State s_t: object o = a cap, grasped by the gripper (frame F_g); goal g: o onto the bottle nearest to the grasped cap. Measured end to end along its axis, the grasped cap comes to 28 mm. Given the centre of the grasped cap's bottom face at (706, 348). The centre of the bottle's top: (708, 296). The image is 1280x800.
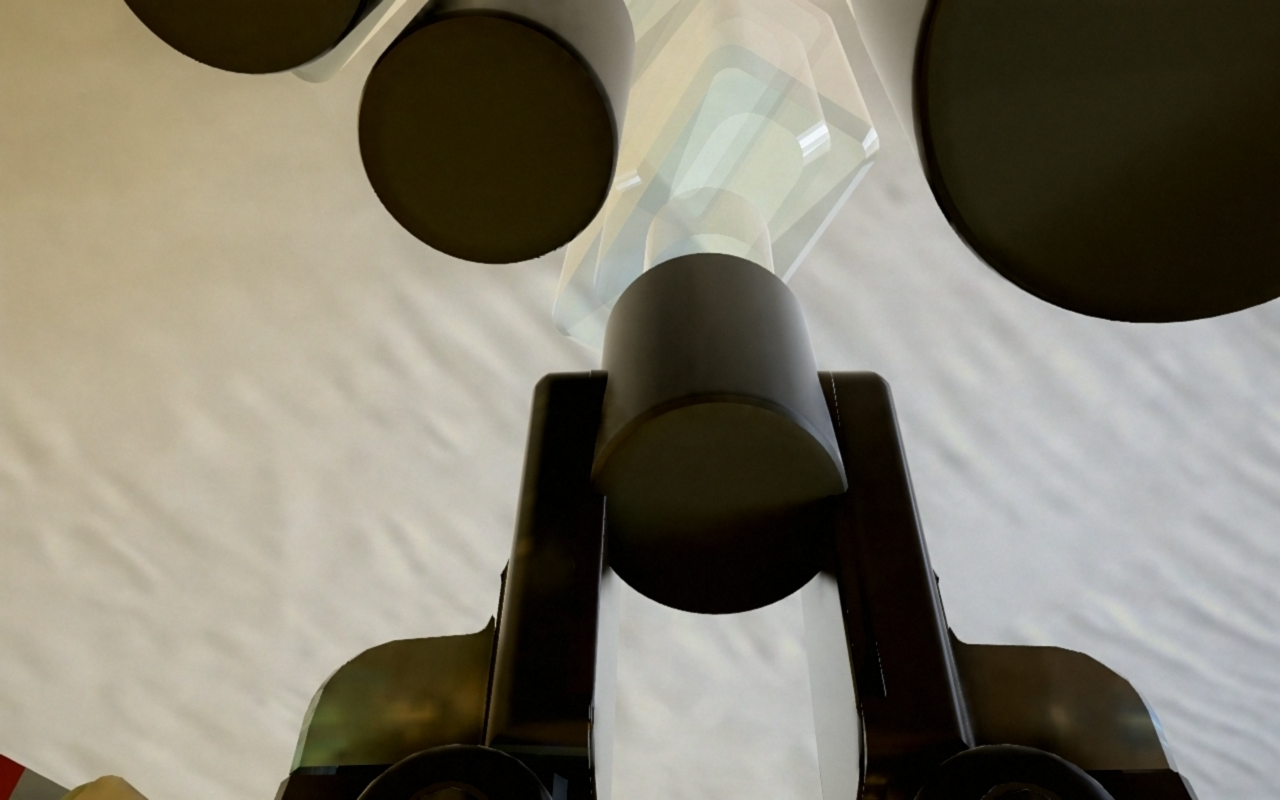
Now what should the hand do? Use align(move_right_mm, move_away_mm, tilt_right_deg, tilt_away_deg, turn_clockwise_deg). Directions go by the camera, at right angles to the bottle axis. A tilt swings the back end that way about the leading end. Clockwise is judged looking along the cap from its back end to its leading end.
align(0.3, -4.8, -2, 2, 0)
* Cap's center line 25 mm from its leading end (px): (716, 496)
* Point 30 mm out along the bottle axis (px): (711, 485)
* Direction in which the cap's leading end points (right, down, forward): [0.02, -0.48, 0.88]
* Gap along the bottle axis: 1 mm
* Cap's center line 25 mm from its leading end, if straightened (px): (707, 508)
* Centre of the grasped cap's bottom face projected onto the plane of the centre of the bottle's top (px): (706, 342)
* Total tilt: 3°
